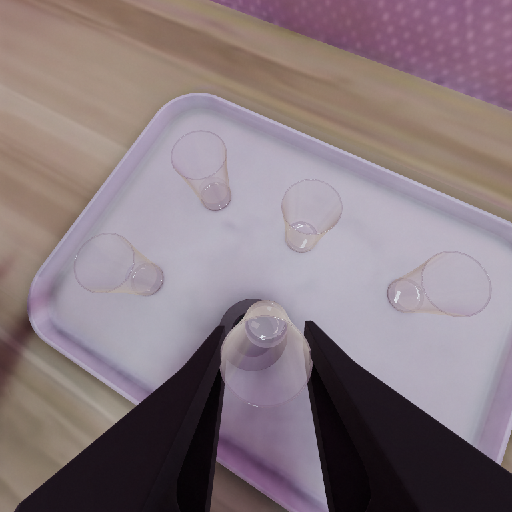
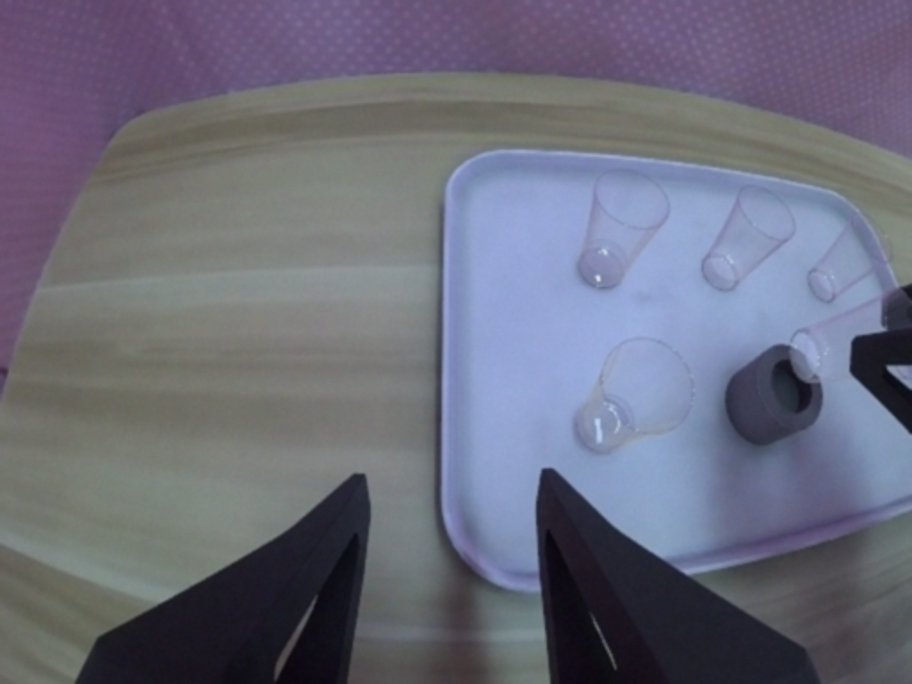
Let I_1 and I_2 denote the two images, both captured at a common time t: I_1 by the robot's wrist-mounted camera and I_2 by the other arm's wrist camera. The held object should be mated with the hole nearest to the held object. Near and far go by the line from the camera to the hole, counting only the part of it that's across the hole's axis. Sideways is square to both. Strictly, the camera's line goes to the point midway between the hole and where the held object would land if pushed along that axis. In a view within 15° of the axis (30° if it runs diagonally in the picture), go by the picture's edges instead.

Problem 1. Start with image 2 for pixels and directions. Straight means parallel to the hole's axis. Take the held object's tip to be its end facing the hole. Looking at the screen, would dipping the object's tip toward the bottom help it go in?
Yes

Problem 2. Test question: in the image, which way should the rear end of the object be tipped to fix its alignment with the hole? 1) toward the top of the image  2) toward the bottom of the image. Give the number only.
1

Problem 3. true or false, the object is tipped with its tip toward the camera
true

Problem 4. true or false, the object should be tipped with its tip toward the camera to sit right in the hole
false

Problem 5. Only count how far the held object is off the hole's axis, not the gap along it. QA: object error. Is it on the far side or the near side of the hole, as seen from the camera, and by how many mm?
Far side, 7.0 mm

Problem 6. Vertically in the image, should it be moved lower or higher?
Lower
